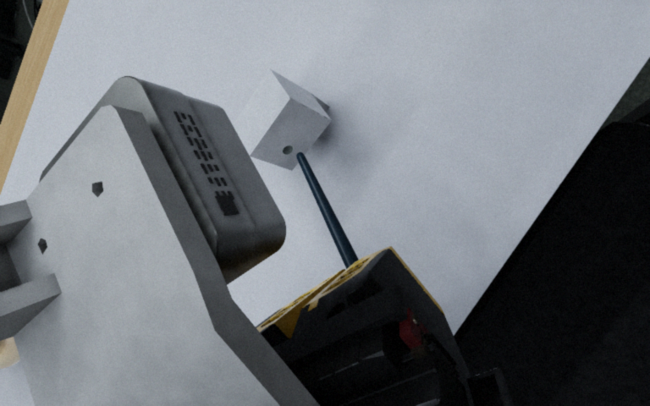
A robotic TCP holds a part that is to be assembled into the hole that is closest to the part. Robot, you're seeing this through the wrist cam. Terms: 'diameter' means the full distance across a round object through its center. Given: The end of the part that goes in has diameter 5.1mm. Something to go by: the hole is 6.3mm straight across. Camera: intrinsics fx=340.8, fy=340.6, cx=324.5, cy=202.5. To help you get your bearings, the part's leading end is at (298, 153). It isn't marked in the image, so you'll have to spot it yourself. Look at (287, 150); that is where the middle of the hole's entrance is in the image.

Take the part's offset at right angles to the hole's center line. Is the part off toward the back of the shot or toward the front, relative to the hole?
Toward the front
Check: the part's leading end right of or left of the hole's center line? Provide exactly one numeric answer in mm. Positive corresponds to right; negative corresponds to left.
4
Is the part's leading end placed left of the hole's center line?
no
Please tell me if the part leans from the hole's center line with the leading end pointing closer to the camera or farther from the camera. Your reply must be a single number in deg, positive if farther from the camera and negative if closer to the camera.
-14
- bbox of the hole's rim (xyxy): [282, 145, 292, 154]
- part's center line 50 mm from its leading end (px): (337, 232)
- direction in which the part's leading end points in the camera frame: [-0.41, -0.84, 0.36]
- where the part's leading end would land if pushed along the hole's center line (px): (292, 143)
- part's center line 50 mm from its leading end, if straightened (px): (339, 219)
